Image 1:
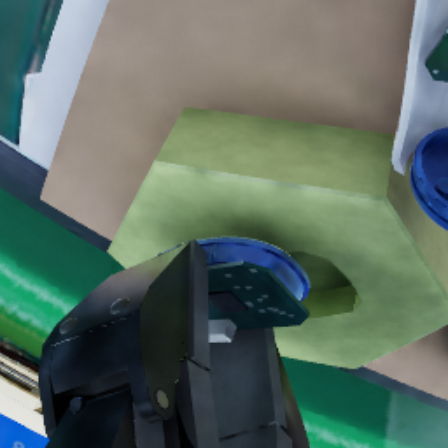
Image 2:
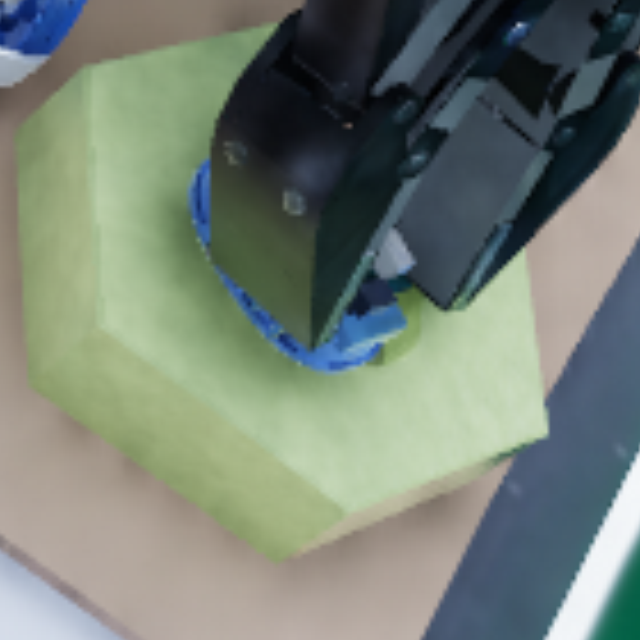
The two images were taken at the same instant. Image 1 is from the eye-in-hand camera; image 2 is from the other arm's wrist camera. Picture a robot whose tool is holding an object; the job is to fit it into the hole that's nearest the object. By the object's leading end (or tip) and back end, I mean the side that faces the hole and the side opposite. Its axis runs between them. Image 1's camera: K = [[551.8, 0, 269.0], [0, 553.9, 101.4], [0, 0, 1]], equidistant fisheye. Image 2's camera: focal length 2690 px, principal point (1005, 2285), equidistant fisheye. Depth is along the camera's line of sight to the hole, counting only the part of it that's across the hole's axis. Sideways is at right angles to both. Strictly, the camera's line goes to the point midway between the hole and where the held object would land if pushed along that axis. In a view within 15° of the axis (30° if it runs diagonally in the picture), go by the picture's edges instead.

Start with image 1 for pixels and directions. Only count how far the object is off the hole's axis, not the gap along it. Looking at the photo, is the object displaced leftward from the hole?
Yes

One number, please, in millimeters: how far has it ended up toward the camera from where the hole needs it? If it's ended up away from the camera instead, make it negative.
+12 mm

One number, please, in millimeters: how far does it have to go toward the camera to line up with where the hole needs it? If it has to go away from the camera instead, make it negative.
-12 mm

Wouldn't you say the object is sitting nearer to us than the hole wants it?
Yes
